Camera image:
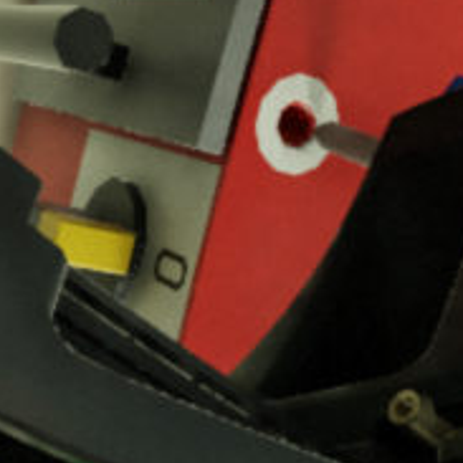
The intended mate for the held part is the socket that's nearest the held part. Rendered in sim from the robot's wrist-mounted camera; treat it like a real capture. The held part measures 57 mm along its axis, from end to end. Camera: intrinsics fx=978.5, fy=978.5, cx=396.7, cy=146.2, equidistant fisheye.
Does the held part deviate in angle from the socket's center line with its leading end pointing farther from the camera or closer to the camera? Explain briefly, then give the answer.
If it were straight, the held part would be seen about 37° from end-on
It's seen about 35° from end-on
Its back end leans 37 - 35 = 2° closer to the camera, so its leading end points farther from the camera
Final answer: Farther
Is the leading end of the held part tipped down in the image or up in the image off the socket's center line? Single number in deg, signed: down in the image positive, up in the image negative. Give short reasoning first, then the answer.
Leading end at (316, 130)
10 mm back along its center line: (344, 141)
If it were straight, that would be at (347, 136)
The difference has a component of 5.2 px down in the image
At about 5.15 px/mm, that's 5.2 / 5.15 = 1.0 mm
Its back end leans asin(1.0 / 10) = 6° that way, so its leading end points up in the image
Final answer: -6
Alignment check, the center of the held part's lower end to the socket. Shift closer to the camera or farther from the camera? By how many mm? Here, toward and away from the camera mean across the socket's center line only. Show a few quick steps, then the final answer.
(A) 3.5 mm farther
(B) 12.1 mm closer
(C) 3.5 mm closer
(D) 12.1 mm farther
Leading end at (316, 130), socket at (298, 124)
Gap along the axis ≈ 1.8 mm
Pushed straight in, it lands at (311, 129)
Its miss has a component of 14.0 px farther from the camera
Scale that way ≈ 3.95 px/mm
Offset = 14.0 / 3.95 = 3.5 mm
Final answer: C
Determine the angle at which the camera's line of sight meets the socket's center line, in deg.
36°
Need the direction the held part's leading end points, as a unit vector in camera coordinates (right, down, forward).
[-0.60, -0.22, 0.77]
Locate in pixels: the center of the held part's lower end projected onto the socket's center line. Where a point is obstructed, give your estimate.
(303, 125)
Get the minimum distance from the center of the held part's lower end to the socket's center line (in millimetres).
3.6 mm
